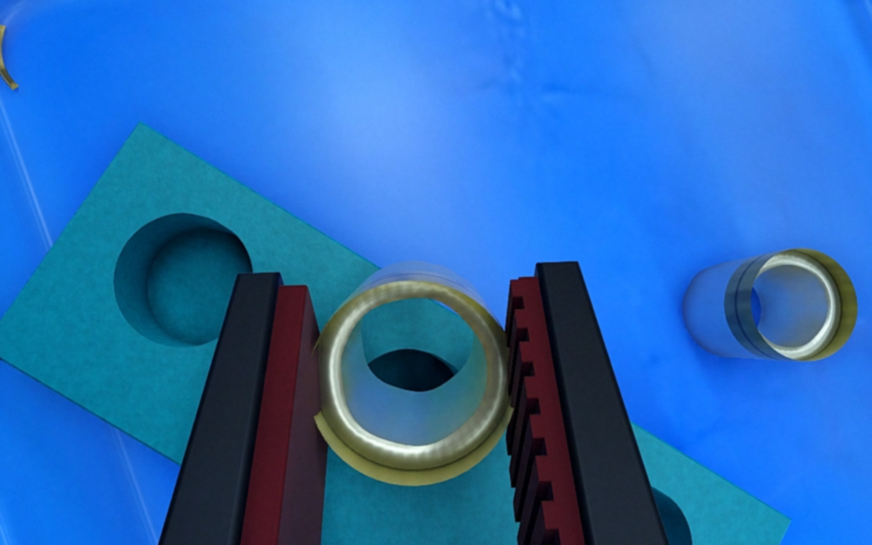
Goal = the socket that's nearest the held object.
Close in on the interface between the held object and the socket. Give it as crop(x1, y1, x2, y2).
crop(200, 125, 620, 545)
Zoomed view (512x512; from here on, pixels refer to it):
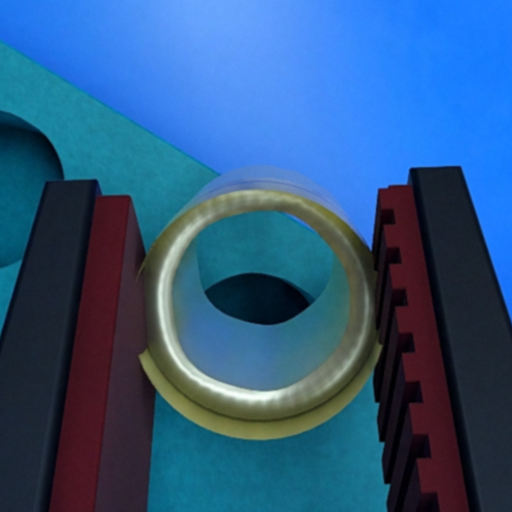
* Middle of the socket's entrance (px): (255, 354)
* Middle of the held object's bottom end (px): (264, 255)
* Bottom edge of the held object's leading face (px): (264, 345)
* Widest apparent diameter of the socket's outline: 165 px
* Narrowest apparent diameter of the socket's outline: 161 px
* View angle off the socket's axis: 8 degrees
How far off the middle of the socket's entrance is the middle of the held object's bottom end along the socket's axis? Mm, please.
Hard to tell when looking along the axis: about 9 to 22 mm. A look from the side would help.
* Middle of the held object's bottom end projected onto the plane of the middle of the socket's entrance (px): (256, 255)
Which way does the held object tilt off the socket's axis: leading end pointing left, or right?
Right
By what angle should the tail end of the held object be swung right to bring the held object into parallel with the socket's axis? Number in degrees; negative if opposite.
5
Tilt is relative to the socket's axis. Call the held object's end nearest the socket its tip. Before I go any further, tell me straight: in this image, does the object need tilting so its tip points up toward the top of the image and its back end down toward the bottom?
No
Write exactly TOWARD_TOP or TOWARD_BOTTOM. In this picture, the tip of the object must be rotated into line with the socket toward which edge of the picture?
TOWARD_BOTTOM
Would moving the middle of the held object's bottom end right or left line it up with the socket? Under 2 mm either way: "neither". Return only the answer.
neither
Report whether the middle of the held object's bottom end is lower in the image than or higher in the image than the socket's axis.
Higher
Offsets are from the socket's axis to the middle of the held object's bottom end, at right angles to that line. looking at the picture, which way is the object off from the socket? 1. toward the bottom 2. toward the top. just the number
2
